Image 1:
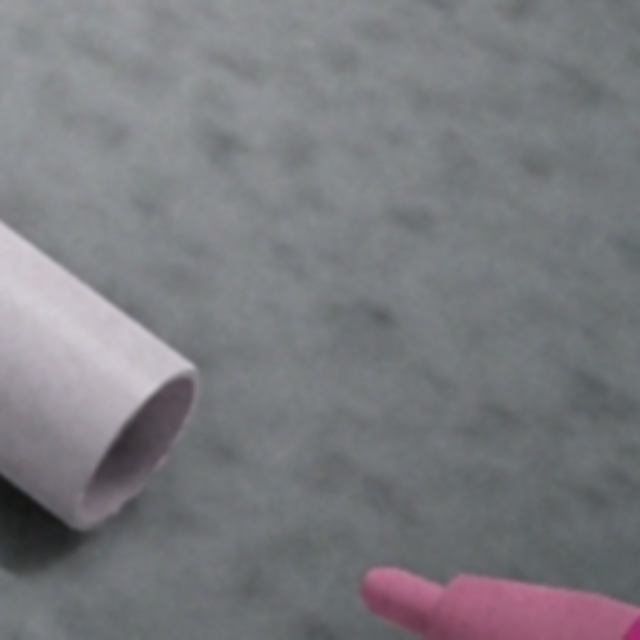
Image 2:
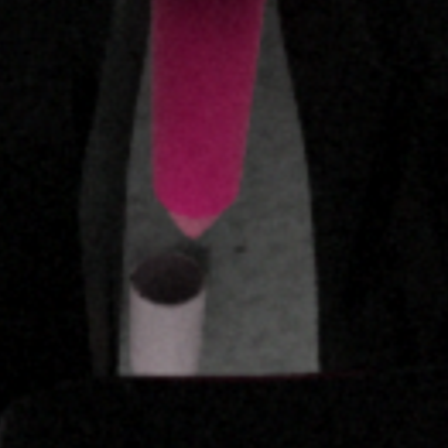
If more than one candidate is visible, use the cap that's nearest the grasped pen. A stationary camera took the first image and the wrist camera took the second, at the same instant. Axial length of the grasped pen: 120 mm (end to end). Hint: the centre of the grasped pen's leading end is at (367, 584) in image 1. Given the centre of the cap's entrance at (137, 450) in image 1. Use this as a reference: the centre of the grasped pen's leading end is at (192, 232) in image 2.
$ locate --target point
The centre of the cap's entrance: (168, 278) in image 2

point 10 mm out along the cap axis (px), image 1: (234, 522)
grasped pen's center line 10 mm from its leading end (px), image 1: (481, 632)
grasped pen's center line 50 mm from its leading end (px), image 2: (201, 104)
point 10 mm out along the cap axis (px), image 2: (169, 251)
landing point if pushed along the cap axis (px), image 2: (188, 297)
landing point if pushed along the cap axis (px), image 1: (137, 412)

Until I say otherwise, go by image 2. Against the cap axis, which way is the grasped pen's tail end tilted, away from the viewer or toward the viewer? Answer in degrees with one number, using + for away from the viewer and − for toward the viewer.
-15

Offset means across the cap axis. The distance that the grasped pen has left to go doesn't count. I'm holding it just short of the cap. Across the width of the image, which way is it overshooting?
To the right.

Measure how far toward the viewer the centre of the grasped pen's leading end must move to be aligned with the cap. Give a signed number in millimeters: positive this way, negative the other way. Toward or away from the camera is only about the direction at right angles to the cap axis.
-5.0

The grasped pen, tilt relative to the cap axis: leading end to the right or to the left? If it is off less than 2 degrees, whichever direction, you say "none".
none

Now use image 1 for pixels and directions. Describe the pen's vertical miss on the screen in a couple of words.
Too far up

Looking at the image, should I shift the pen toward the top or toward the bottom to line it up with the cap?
Shift it toward the bottom of the image.
